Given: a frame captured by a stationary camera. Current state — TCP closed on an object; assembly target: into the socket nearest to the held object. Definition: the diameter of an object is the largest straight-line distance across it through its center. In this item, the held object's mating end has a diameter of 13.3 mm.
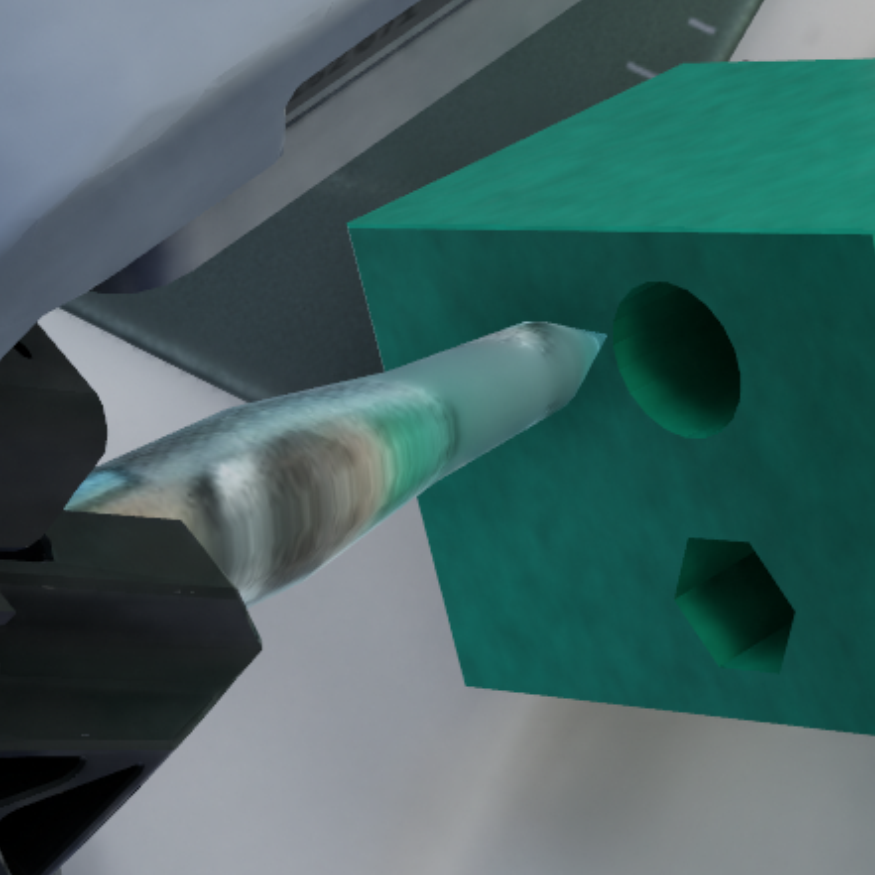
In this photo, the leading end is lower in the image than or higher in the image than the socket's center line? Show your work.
Leading end at [607, 335], socket at [676, 360]
Gap along the axis ≈ 7.9 mm
Pushed straight in, it lands at [667, 303]
Its miss has a component of 54.5 px up in the image
Scale that way ≈ 11.39 px/mm
Offset = 54.5 / 11.39 = 4.8 mm
Answer: Higher
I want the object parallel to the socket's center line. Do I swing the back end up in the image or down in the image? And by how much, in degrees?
Down, 2°
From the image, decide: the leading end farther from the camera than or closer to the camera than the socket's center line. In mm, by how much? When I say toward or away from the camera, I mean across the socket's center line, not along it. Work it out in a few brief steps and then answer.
Leading end at [607, 335], socket at [676, 360]
Gap along the axis ≈ 7.9 mm
Pushed straight in, it lands at [667, 303]
Its miss has a component of 19.1 px closer to the camera
Scale that way ≈ 7.72 px/mm
Offset = 19.1 / 7.72 = 2.5 mm
Answer: Closer, 2.5 mm
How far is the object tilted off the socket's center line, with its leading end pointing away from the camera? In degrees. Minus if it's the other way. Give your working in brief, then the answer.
Leading end at [607, 335]
50 mm back along its center line: [211, 519]
If it were straight, that would be at [189, 556]
The difference has a component of 34.2 px closer to the camera
At about 7.48 px/mm, that's 34.2 / 7.48 = 4.6 mm
Its back end leans asin(4.6 / 50) = 5° that way, so its leading end points farther from the camera
Answer: 5
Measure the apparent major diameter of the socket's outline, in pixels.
168 px
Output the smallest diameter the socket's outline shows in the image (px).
113 px
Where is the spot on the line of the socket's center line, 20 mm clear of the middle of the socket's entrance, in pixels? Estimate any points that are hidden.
[523, 443]
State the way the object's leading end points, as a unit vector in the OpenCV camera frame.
[0.63, -0.30, 0.71]
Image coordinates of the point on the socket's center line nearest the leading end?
[616, 392]
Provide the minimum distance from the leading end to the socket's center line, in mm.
5.4 mm
